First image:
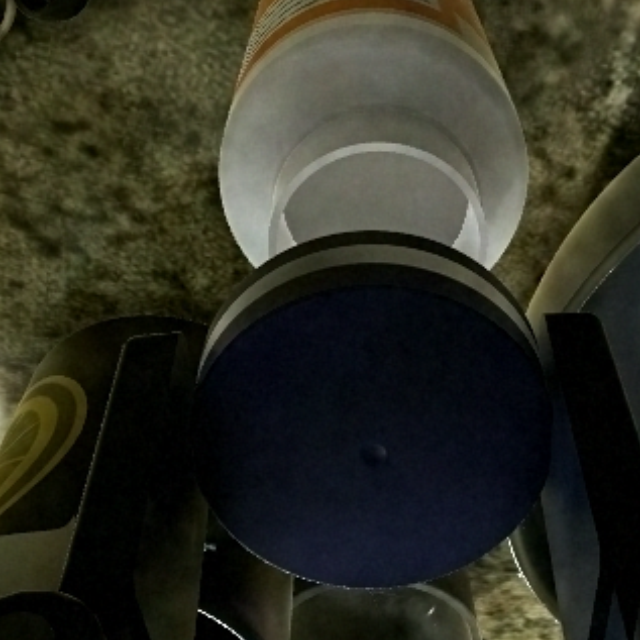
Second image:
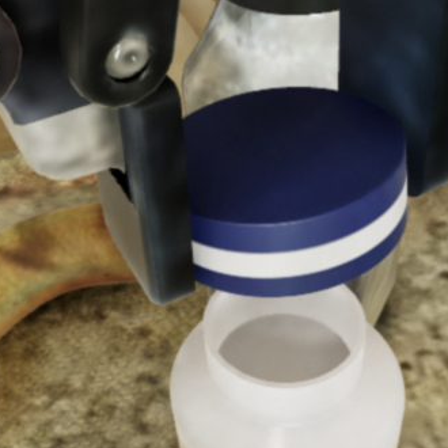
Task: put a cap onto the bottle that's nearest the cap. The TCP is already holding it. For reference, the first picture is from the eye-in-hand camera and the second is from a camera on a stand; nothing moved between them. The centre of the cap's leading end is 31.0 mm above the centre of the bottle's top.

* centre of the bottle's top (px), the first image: [378, 249]
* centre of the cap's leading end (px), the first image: [371, 390]
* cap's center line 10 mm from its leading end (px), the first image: [372, 437]
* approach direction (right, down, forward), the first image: [-0.04, -0.63, 0.77]
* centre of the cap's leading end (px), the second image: [277, 215]
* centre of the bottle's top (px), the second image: [282, 321]
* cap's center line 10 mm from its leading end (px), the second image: [273, 165]
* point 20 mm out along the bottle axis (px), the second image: [281, 250]
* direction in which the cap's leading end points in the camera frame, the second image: [0.21, 0.76, 0.62]
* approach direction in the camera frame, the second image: [0.16, 0.69, 0.70]
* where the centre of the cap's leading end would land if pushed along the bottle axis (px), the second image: [279, 331]
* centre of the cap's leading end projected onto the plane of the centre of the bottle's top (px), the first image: [366, 262]
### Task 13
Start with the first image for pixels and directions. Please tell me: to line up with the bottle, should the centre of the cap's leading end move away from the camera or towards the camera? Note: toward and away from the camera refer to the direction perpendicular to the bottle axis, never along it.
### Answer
towards
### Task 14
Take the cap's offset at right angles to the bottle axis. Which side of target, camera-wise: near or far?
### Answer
Far.
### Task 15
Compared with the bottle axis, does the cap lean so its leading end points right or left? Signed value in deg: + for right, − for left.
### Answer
0
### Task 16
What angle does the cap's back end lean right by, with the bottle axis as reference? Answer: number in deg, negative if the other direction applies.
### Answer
0
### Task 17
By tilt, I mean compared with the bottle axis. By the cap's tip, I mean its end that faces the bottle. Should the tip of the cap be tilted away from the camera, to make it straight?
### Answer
No
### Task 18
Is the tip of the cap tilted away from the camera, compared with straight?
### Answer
Yes
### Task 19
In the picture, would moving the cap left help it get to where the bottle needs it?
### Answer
No
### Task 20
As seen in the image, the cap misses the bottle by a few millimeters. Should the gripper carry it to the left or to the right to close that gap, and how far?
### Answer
To the right, 1.8 mm
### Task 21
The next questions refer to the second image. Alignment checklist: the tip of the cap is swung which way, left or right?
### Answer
right
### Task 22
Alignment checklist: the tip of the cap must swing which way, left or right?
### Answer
left
